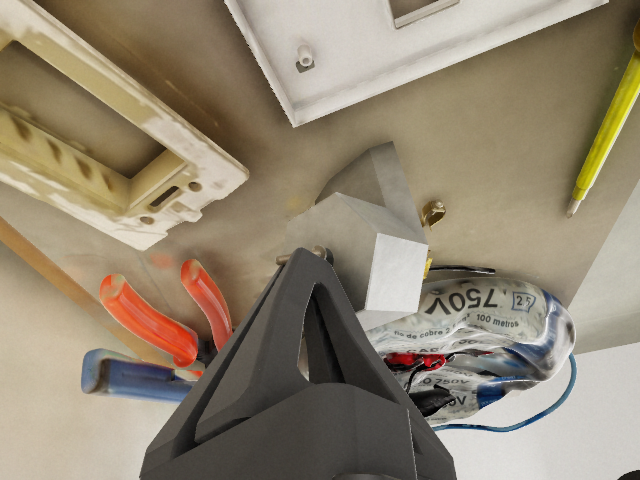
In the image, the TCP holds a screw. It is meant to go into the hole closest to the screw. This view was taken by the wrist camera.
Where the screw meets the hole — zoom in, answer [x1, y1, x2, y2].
[260, 200, 370, 310]
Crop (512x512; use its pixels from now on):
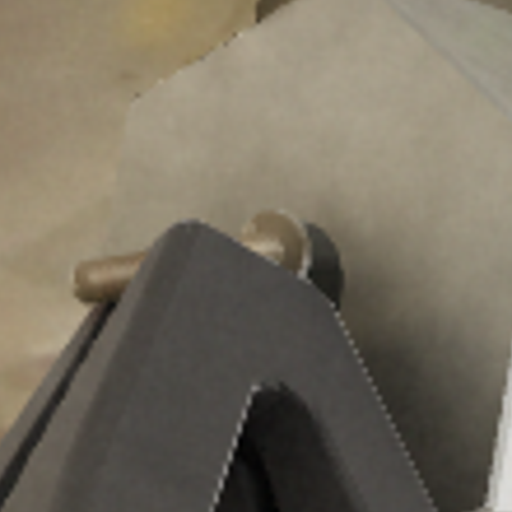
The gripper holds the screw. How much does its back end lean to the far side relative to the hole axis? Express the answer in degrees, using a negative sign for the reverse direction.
-6
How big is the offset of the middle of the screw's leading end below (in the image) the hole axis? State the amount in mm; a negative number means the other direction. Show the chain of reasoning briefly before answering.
Leading end at [285, 248], hole at [292, 286]
Gap along the axis ≈ 1.3 mm
Pushed straight in, it lands at [296, 250]
Its miss has a component of 36.3 px toward the top of the picture
Scale that way ≈ 12.59 px/mm
Offset = 36.3 / 12.59 = 2.9 mm
=> -2.9
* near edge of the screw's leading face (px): [317, 252]
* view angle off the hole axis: 42°
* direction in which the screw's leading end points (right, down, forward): [0.60, -0.08, 0.79]
